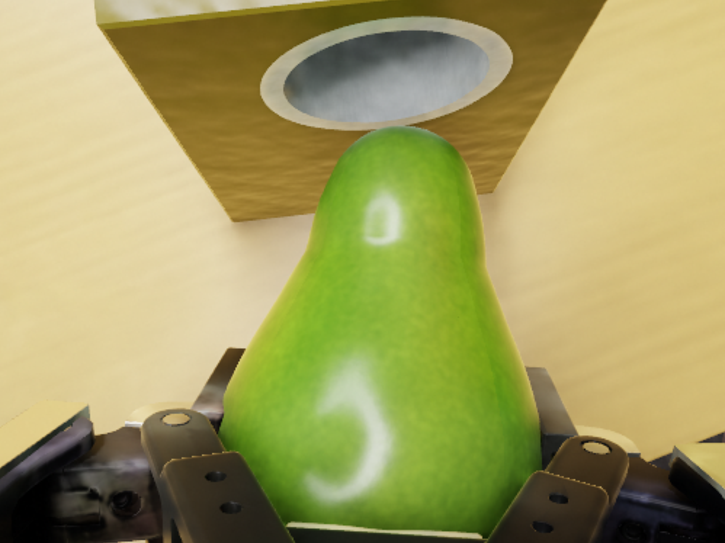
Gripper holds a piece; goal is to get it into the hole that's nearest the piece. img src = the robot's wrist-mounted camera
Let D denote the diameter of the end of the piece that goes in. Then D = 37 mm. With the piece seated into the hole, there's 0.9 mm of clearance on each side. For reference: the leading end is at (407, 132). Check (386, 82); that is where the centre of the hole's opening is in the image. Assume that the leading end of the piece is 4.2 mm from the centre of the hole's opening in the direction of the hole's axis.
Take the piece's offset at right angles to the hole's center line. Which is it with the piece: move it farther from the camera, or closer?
Move it closer to the camera, 16.2 mm.
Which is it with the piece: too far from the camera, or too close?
Too far from the camera, 16.2 mm.
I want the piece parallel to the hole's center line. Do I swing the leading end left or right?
left
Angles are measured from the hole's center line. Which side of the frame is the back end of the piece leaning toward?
Left
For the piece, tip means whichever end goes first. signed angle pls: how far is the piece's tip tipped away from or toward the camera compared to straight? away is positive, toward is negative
-2.3°
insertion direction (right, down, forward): [-0.12, -0.99, 0.07]
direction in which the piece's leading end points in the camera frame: [0.09, -1.00, 0.01]
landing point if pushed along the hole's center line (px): (404, 112)
